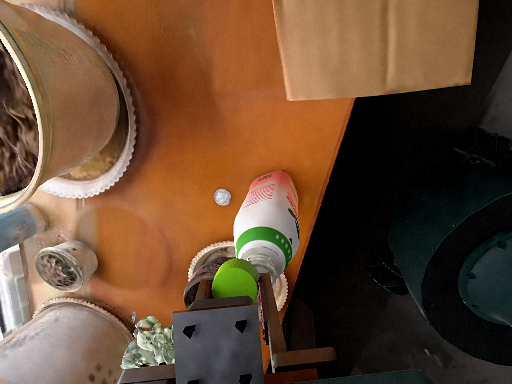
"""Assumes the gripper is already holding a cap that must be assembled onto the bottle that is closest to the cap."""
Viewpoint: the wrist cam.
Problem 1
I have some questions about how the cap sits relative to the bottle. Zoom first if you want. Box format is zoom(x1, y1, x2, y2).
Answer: zoom(200, 220, 310, 330)
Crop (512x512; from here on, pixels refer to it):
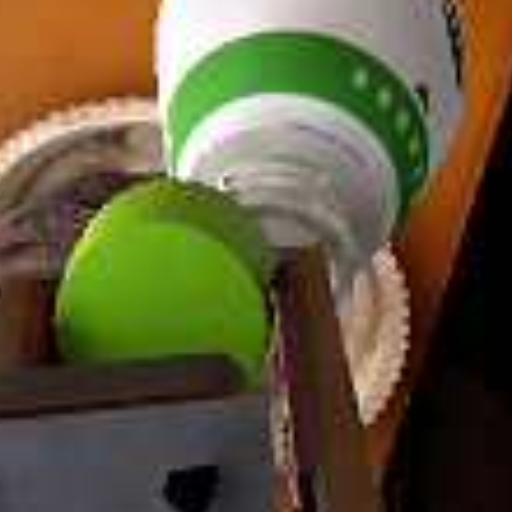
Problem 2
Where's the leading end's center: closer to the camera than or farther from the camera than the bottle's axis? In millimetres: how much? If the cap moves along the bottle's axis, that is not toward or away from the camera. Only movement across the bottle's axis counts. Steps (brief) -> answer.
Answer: Leading end at [176, 278], bottle at [272, 271]
Gap along the axis ≈ 8.3 mm
Pushed straight on, it lands at [187, 244]
Its miss has a component of 5.3 px closer to the camera
Scale that way ≈ 5.12 px/mm
Offset = 5.3 / 5.12 = 1.0 mm
Answer: Closer, 1.0 mm
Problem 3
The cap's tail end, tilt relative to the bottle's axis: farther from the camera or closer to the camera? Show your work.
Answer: Leading end at [176, 278]
10 mm back along its center line: [167, 307]
If it were straight, that would be at [163, 325]
The difference has a component of 16.2 px closer to the camera
At about 5.47 px/mm, that's 16.2 / 5.47 = 3.0 mm
Its tail end leans asin(3.0 / 10) = 17° that way, so its leading end points farther from the camera
Answer: Closer
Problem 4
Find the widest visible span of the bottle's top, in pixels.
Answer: 157 px
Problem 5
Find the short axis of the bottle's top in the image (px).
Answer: 126 px
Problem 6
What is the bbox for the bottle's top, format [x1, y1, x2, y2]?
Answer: [195, 205, 349, 333]
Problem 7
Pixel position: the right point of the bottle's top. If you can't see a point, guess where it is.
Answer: [348, 290]
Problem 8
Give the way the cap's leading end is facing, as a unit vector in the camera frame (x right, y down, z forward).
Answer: [0.06, -0.07, 1.00]
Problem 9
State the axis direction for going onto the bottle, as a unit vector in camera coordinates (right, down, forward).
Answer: [0.13, -0.35, 0.93]
